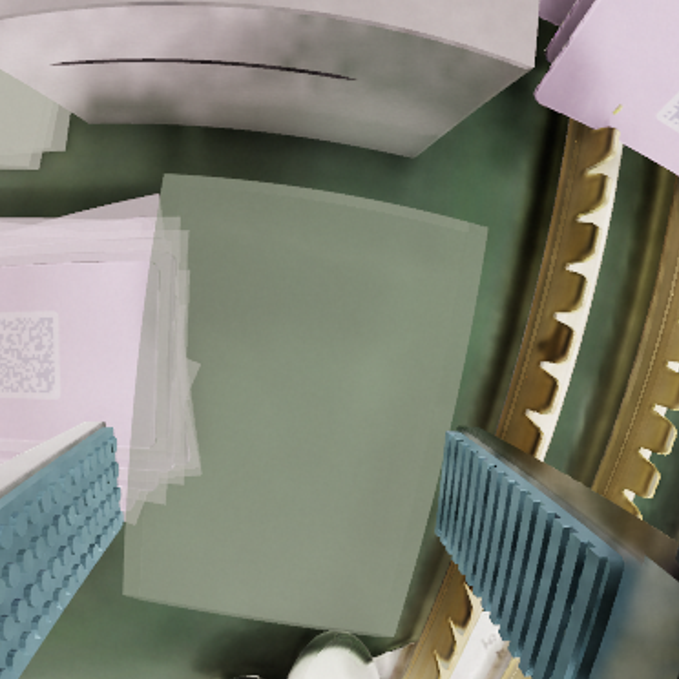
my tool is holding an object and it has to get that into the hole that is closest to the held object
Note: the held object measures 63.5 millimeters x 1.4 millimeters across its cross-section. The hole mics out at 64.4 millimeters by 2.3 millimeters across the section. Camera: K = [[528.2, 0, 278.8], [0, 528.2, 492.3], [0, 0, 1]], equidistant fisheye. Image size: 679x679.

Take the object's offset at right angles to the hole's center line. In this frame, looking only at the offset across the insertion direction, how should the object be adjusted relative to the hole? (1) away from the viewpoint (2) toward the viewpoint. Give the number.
1
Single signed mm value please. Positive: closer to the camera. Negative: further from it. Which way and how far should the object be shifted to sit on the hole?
-6.3
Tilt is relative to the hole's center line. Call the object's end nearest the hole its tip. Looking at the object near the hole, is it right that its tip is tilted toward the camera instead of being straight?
No
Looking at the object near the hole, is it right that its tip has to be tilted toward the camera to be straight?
Yes
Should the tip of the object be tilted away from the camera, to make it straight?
No
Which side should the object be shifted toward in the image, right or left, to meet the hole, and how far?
Left, 29.2 mm
